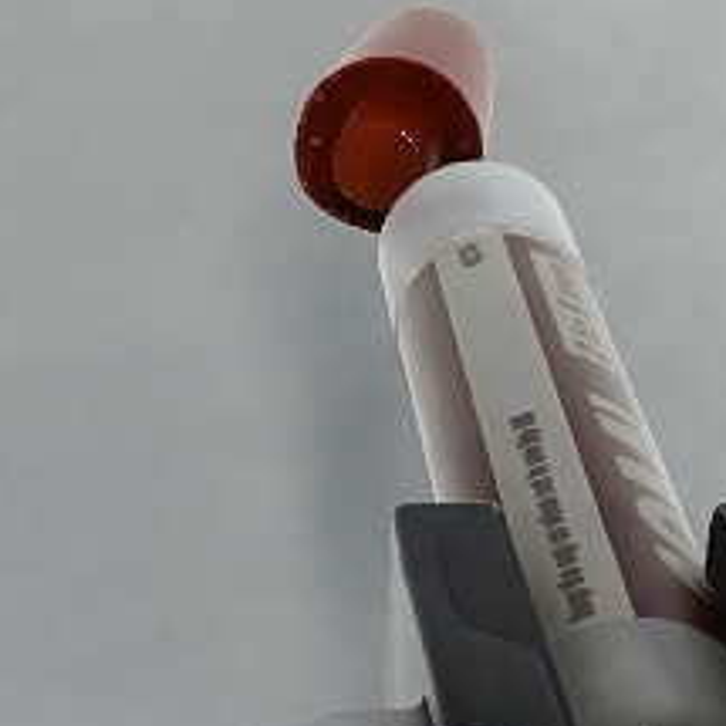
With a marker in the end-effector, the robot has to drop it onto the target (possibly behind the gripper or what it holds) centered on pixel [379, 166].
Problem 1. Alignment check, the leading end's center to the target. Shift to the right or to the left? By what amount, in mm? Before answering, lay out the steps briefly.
Leading end at (472, 248), target at (379, 166)
Gap along the axis ≈ 3.4 mm
Pushed straight on, it lands at (477, 234)
Its miss has a component of 117.3 px to the right
Scale that way ≈ 10.59 px/mm
Offset = 117.3 / 10.59 = 11.1 mm
Answer: left, 11.1 mm
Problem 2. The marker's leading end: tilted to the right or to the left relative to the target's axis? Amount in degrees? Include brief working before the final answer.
Leading end at (472, 248)
50 mm back along its center line: (554, 503)
If it were straight, that would be at (385, 490)
The difference has a component of 160.2 px to the right
At about 13.28 px/mm, that's 160.2 / 13.28 = 12.1 mm
Its back end leans asin(12.1 / 50) = 14° that way, so its leading end points to the left
Answer: left, 14 deg
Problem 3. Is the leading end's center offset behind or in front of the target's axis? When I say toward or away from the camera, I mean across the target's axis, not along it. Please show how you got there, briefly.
Leading end at (472, 248), target at (379, 166)
Gap along the axis ≈ 3.4 mm
Pushed straight on, it lands at (477, 234)
Its miss has a component of 25.0 px away from the viewer
Scale that way ≈ 9.81 px/mm
Offset = 25.0 / 9.81 = 2.5 mm
Answer: behind
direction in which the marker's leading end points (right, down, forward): [-0.01, -0.42, 0.91]
